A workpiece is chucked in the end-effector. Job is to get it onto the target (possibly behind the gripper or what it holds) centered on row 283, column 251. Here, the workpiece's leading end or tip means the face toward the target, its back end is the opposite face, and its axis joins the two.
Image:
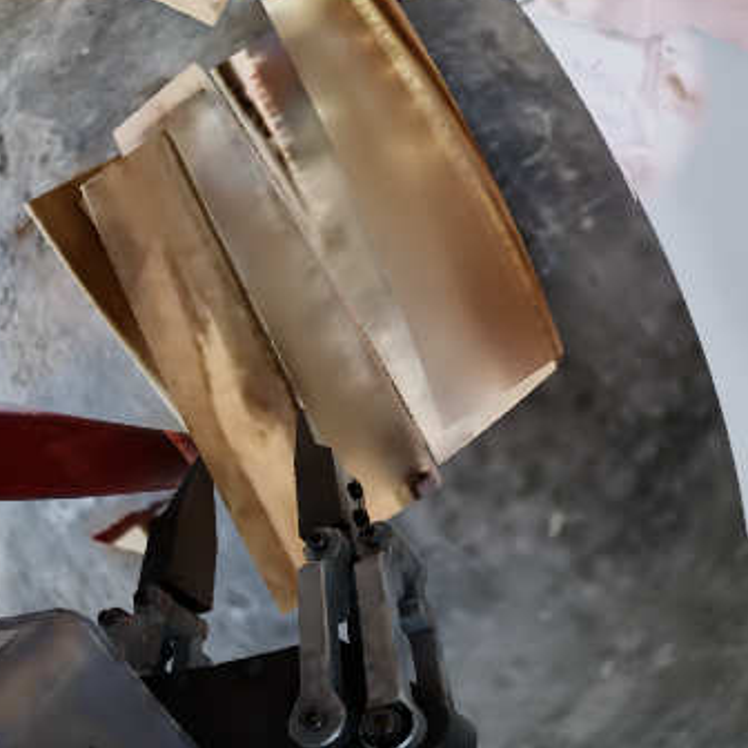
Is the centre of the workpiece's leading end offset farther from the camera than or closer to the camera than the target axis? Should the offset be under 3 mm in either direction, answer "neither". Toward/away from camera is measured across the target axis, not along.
neither
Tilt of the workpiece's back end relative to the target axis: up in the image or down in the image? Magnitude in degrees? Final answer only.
1 degree down
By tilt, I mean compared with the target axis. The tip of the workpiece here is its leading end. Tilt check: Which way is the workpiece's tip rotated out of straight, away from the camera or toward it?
The tip is rotated 4° away from the camera.
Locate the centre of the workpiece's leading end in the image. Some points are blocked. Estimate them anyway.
(227, 365)
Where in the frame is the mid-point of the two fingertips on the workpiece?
(253, 436)
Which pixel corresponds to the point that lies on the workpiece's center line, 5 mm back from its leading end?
(222, 366)
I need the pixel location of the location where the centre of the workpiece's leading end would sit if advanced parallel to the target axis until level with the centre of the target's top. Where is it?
(238, 364)
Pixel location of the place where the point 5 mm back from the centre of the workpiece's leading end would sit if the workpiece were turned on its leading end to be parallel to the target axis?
(221, 365)
